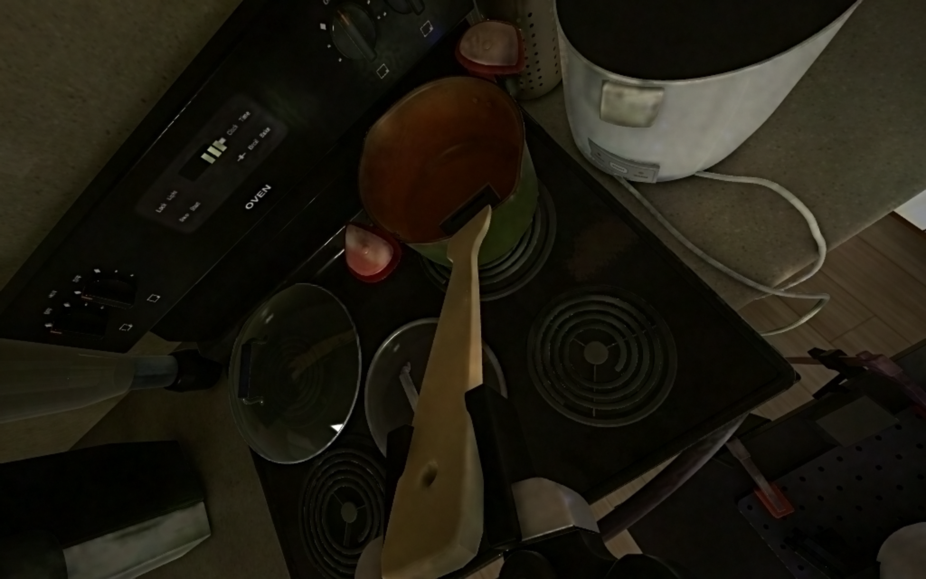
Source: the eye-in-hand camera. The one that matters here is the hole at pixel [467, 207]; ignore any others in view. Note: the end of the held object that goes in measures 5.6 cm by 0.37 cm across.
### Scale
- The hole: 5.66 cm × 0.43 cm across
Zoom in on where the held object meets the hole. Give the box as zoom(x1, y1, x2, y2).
zoom(410, 160, 560, 310)
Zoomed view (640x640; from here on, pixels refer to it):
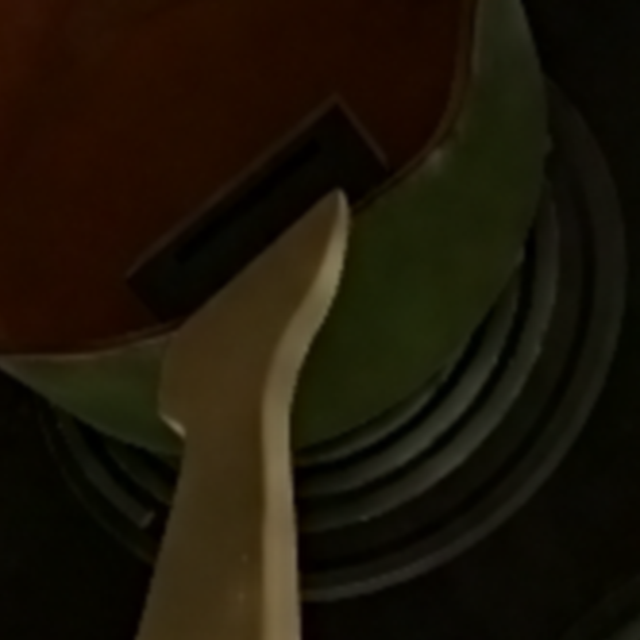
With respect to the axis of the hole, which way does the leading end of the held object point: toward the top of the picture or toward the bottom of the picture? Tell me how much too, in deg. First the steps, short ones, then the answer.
Leading end at (257, 261)
50 mm back along its center line: (250, 317)
If it were straight, that would be at (245, 312)
The difference has a component of 4.6 px toward the bottom of the picture
At about 4.54 px/mm, that's 4.6 / 4.54 = 1.0 mm
Its rear end leans asin(1.0 / 50) = 1° that way, so its leading end points toward the top of the picture
Answer: 1 deg up
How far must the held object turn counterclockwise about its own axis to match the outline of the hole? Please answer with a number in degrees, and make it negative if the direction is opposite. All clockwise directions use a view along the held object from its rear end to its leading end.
-3
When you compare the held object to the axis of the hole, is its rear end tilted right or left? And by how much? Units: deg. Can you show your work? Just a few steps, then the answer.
Leading end at (257, 261)
50 mm back along its center line: (250, 317)
If it were straight, that would be at (245, 312)
The difference has a component of 4.6 px right
At about 4.61 px/mm, that's 4.6 / 4.61 = 1.0 mm
Its rear end leans asin(1.0 / 50) = 1° that way, so its leading end points left
Answer: 1 deg right
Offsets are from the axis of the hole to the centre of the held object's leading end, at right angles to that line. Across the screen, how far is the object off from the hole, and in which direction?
8.3 mm to the right
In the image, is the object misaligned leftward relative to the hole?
No
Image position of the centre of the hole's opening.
(245, 203)
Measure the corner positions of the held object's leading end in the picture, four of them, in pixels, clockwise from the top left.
(186, 320), (326, 193), (332, 200), (191, 326)
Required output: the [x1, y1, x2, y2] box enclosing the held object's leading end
[186, 193, 332, 326]
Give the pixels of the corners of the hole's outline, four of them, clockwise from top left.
(172, 254), (313, 138), (322, 149), (181, 265)
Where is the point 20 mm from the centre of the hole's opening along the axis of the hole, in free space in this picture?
(241, 215)
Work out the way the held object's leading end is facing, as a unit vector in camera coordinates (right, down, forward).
[0.05, -0.44, 0.90]
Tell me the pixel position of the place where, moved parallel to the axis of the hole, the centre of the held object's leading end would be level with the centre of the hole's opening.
(272, 198)
